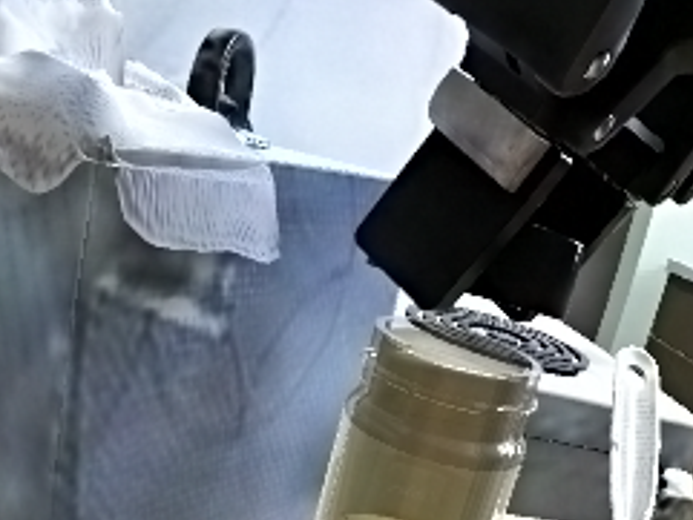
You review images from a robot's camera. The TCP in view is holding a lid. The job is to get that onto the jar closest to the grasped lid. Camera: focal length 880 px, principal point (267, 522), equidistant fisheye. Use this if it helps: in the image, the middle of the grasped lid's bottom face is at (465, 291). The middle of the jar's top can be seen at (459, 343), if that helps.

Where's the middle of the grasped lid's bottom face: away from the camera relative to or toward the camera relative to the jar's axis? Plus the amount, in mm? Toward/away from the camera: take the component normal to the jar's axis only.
Unclear from this view: somewhere between 12.0 mm toward and 1.0 mm away. A closer look or another angle would help.
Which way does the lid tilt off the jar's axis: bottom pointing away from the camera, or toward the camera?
Toward
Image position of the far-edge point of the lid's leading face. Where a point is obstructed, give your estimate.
(466, 289)
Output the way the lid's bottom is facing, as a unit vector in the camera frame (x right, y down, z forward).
[-0.23, 0.92, 0.33]
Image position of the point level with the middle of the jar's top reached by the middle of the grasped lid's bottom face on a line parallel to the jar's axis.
(450, 345)
